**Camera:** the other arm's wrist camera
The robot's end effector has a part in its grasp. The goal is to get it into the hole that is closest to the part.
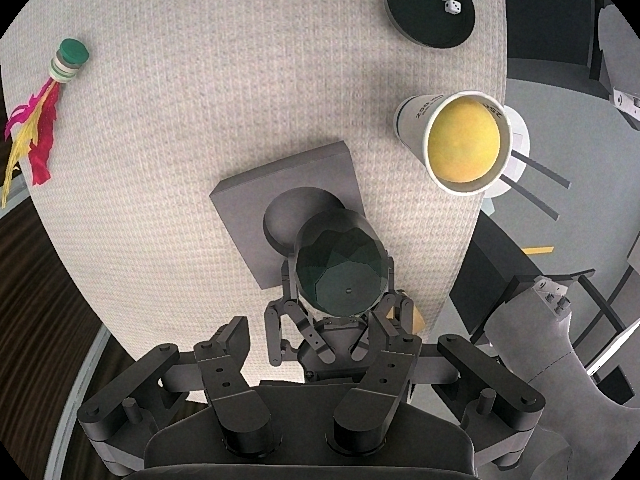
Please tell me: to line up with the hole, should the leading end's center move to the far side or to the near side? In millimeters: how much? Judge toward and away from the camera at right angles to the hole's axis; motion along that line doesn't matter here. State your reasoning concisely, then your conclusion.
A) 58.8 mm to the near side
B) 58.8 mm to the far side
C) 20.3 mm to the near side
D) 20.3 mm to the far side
Leading end at (336,248), hole at (306,227)
Gap along the axis ≈ 9.6 mm
Pushed straight in, it lands at (335,242)
Its miss has a component of 18.7 px to the far side
Scale that way ≈ 0.92 px/mm
Offset = 18.7 / 0.92 = 20.3 mm
Answer: C
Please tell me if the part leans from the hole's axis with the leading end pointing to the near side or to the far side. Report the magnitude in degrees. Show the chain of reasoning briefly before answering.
Leading end at (336,248)
50 mm back along its center line: (344,278)
If it were straight, that would be at (343,288)
The difference has a component of 8.9 px to the near side
At about 0.97 px/mm, that's 8.9 / 0.97 = 9.2 mm
Its back end leans asin(9.2 / 50) = 11° that way, so its leading end points to the far side
Answer: far side, 11°
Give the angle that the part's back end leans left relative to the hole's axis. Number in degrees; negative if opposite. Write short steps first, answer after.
Leading end at (336,248)
50 mm back along its center line: (344,278)
If it were straight, that would be at (343,288)
The difference has a component of 1.7 px right
At about 1.35 px/mm, that's 1.7 / 1.35 = 1.3 mm
Its back end leans asin(1.3 / 50) = 1° that way, so its leading end points left
Answer: -1
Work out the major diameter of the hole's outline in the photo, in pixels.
86 px
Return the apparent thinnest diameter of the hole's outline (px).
74 px
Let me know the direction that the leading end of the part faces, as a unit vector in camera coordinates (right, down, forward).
[-0.06, -0.40, 0.92]
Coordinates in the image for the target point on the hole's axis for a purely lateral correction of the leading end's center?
(306,232)
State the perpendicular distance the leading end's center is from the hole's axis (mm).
32.3 mm
